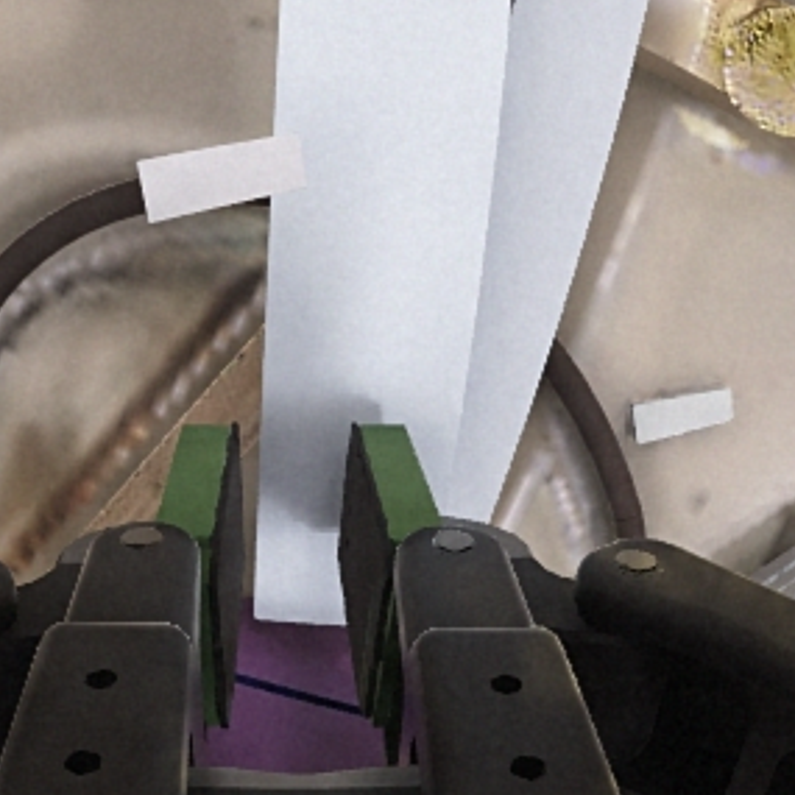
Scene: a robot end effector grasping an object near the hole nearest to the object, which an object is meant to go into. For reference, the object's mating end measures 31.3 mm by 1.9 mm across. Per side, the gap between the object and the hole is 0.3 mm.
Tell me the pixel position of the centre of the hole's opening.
(319, 700)

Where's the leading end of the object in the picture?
(339, 624)

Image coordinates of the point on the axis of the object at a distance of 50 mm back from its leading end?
(361, 361)

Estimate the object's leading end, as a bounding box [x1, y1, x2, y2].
[253, 616, 424, 630]

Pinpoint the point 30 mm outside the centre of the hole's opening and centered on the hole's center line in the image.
(379, 552)

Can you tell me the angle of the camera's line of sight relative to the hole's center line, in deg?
56°

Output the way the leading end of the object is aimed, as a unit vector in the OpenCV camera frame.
[-0.05, 0.95, 0.31]

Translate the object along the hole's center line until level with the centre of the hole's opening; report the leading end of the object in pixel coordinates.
(325, 657)

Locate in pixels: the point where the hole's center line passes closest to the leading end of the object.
(333, 666)

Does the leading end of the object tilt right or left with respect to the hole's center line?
Right

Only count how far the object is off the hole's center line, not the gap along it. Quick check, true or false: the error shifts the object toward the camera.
False

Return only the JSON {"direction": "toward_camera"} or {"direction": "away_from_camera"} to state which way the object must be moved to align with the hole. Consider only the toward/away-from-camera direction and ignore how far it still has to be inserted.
{"direction": "toward_camera"}

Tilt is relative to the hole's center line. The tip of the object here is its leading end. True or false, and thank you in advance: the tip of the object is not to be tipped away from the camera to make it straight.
True

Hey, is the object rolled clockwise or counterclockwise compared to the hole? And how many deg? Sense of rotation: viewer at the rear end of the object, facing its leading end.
Counterclockwise, 2°

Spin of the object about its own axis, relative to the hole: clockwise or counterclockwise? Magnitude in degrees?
Counterclockwise, 2°

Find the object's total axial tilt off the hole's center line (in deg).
15°
